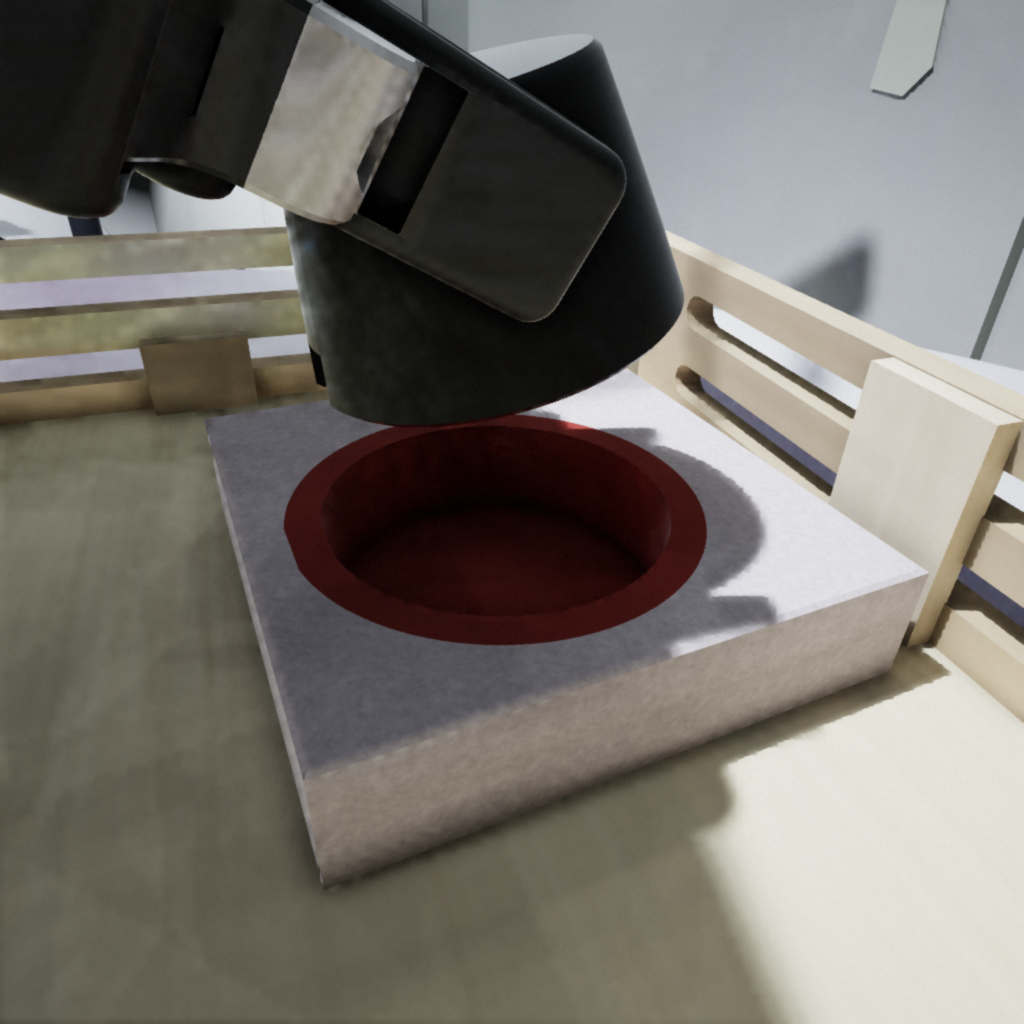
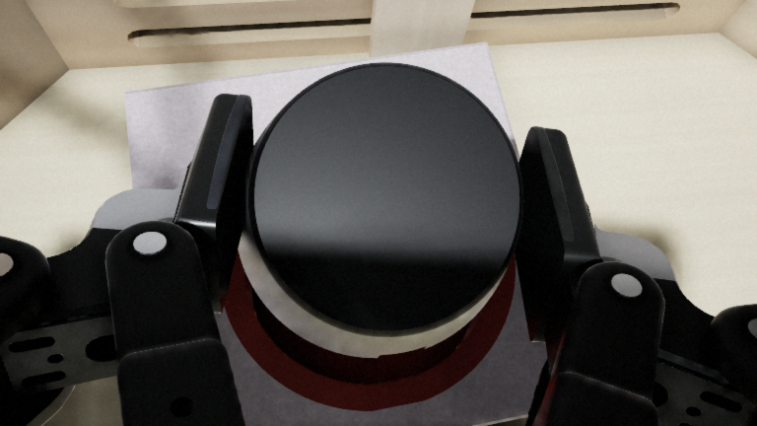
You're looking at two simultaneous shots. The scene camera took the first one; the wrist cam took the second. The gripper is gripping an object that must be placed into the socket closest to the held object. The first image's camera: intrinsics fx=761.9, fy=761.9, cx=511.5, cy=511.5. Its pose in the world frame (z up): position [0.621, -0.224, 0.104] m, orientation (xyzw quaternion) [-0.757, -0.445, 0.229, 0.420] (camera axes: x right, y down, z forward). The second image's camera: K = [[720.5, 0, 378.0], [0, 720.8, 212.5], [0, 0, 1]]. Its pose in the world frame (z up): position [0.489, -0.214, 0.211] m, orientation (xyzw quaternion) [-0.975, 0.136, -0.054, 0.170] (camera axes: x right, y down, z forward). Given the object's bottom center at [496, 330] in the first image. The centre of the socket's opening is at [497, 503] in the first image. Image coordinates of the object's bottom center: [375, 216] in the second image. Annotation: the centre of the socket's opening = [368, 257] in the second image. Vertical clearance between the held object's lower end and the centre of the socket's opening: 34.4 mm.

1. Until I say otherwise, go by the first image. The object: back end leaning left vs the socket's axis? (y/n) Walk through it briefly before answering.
Bottom at [496, 330]
10 mm back along its center line: [481, 272]
If it were straight, that would be at [497, 270]
The difference has a component of 15.7 px left
At about 6.24 px/mm, that's 15.7 / 6.24 = 2.5 mm
Its back end leans asin(2.5 / 10) = 14° that way, so its bottom points right
Answer: yes
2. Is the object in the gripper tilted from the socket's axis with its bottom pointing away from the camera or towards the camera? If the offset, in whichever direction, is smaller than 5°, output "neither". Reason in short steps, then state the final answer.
If it were straight, the object would be seen about 71° from end-on
It's seen about 68° from end-on
Its back end leans 71 - 68 = 3° towards the camera, so its bottom points away from the camera
Answer: neither
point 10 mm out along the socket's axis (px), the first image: [497, 457]
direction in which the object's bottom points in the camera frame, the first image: [0.22, 0.78, 0.58]
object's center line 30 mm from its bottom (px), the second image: [385, 201]
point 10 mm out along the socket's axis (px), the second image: [370, 246]
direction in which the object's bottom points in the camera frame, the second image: [-0.06, 0.09, 0.99]
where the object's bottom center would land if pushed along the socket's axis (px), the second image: [368, 260]
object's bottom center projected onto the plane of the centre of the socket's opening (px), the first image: [493, 503]
